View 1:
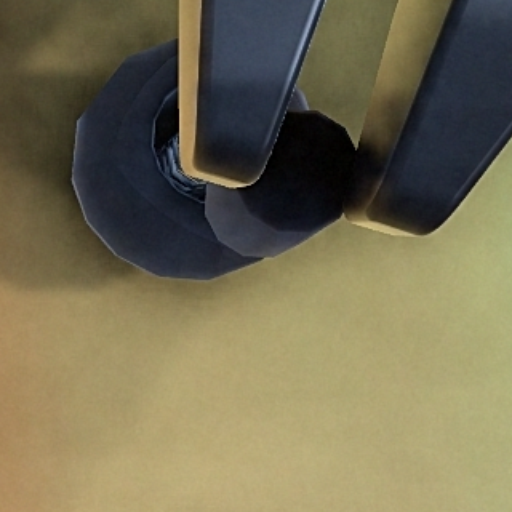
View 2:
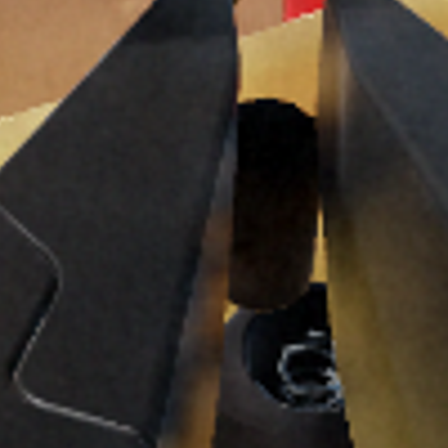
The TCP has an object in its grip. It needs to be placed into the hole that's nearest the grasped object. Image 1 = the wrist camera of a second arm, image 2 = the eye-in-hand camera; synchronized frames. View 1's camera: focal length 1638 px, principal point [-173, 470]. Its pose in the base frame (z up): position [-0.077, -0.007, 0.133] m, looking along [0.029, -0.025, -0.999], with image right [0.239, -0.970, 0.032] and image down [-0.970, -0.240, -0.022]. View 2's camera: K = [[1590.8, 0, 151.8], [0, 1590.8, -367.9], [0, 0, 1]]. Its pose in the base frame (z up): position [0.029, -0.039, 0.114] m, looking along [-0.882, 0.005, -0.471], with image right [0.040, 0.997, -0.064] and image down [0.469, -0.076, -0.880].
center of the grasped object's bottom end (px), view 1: [260, 203]
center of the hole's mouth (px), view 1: [218, 137]
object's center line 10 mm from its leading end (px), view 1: [289, 177]
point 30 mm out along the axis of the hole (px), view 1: [374, 8]
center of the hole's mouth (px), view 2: [313, 348]
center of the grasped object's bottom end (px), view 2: [258, 271]
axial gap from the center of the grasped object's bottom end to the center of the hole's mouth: 2.7 mm
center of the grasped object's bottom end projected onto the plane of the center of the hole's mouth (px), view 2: [259, 297]
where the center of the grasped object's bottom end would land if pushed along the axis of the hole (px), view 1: [248, 210]

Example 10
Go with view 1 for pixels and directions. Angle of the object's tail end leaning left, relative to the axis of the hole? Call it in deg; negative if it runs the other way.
6

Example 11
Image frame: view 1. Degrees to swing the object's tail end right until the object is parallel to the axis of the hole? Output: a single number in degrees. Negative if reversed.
6

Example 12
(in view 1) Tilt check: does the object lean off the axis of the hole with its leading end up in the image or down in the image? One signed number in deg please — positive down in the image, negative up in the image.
-1

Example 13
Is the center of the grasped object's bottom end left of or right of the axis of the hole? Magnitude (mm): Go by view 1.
right, 2.1 mm

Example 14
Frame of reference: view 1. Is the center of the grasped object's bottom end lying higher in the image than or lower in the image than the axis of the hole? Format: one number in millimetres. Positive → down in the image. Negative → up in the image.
5.1

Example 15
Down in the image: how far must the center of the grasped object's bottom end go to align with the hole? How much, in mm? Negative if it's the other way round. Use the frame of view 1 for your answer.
-5.1
